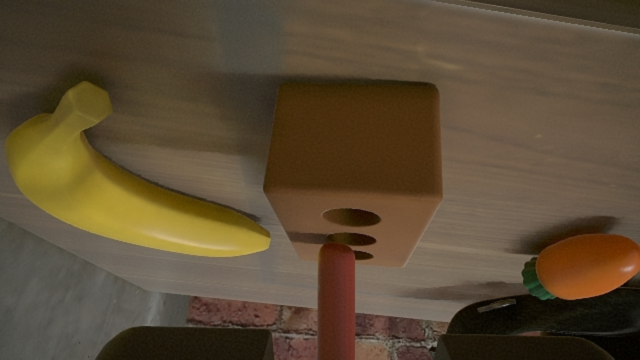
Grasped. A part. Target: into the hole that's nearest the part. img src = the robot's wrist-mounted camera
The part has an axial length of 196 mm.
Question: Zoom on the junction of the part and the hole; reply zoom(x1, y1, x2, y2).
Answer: zoom(280, 190, 450, 360)
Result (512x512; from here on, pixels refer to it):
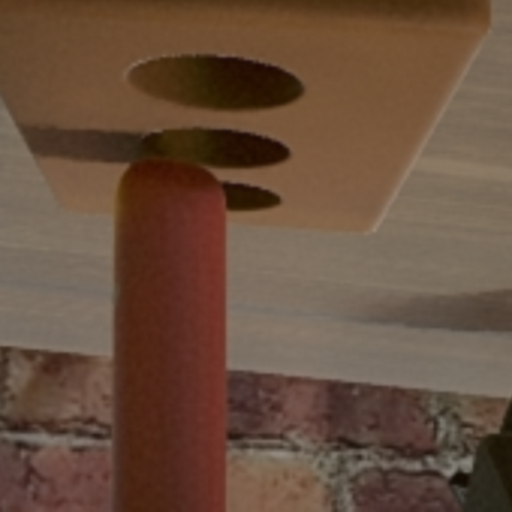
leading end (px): (170, 162)
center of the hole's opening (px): (214, 148)
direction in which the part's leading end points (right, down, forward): [0.10, -0.90, 0.43]
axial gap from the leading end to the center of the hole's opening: 2 mm
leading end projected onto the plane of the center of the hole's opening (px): (170, 150)
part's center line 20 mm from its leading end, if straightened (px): (159, 313)
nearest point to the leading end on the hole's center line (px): (213, 161)

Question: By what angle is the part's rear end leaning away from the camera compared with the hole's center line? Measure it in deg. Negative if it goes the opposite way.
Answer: -1.9
